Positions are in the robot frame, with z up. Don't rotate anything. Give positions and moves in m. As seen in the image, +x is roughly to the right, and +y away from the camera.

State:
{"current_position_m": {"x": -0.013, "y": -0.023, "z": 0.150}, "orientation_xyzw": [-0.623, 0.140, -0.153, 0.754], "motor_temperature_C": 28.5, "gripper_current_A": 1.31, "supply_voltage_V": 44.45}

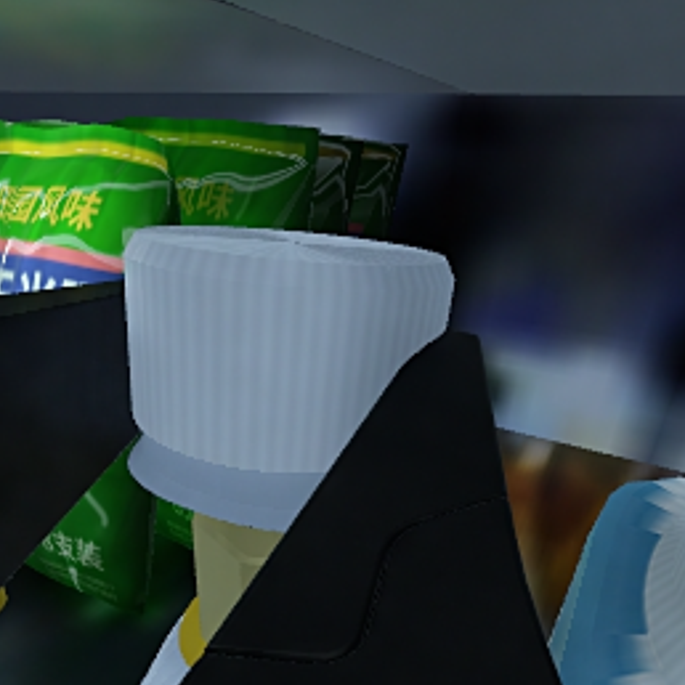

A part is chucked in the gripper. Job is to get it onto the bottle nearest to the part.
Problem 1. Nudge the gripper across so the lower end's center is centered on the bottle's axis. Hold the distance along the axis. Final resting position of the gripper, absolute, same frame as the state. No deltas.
{"x": -0.011, "y": -0.018, "z": 0.150}

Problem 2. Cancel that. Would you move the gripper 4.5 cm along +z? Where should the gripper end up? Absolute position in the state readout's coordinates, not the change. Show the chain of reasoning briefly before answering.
Now at {"x": -0.013, "y": -0.023, "z": 0.150}
Move by {"x": 0.000, "y": 0.000, "z": 0.045}
x: -0.013 + 0.000 = -0.013
y: -0.023 + 0.000 = -0.023
z: 0.150 + 0.045 = 0.195
Final answer: {"x": -0.013, "y": -0.023, "z": 0.195}
